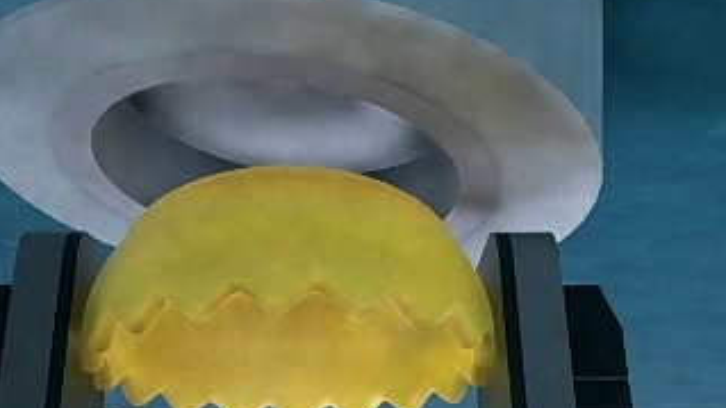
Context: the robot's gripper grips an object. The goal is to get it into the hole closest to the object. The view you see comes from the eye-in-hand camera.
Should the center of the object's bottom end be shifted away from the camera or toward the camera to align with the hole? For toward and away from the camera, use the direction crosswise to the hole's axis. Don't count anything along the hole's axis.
Away

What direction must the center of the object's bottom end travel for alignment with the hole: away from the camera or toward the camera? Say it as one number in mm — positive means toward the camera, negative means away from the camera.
-2.8

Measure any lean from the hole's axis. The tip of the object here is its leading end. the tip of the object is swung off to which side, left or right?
left

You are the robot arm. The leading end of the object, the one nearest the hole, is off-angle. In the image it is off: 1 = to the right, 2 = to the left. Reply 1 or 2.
2
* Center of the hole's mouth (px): (275, 177)
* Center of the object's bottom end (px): (291, 213)
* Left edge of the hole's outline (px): (90, 150)
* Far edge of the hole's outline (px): (267, 246)
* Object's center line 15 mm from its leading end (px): (289, 331)
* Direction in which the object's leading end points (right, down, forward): [0.00, -0.91, 0.42]
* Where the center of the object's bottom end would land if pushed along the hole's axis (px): (297, 170)
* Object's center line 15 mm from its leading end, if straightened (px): (275, 330)
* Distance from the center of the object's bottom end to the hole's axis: 3.8 mm
